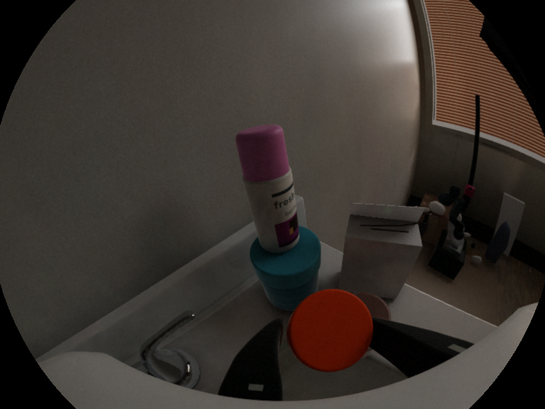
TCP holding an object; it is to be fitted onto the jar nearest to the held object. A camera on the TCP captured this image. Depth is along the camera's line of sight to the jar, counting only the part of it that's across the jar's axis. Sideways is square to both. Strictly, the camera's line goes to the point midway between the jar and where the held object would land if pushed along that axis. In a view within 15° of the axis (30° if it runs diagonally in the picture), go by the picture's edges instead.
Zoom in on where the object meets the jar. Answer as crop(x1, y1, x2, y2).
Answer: crop(190, 199, 400, 409)
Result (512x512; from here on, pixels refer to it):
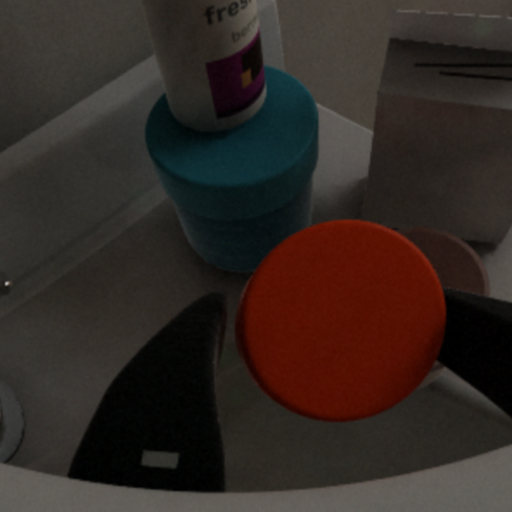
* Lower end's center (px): (332, 323)
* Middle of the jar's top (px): (419, 289)
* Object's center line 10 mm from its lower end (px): (341, 321)
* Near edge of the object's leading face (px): (286, 407)
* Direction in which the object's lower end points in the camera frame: [0.00, 0.64, 0.77]
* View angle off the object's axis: 15°
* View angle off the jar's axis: 26°
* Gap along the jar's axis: 19 mm
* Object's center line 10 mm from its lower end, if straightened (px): (334, 311)
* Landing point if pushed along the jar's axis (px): (328, 341)
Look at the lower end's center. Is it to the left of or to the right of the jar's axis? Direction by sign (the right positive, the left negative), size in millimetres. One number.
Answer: -22
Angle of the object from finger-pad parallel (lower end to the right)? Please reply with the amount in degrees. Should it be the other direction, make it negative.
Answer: 0
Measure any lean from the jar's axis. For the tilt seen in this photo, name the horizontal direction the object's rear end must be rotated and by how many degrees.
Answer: Left, 17°
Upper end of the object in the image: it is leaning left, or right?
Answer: right
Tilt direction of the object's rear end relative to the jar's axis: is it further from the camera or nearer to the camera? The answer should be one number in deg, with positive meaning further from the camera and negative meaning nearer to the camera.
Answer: -11
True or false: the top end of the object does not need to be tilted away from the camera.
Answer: False
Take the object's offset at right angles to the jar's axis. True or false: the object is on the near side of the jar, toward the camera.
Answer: True
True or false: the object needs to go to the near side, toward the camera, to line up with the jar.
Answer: False
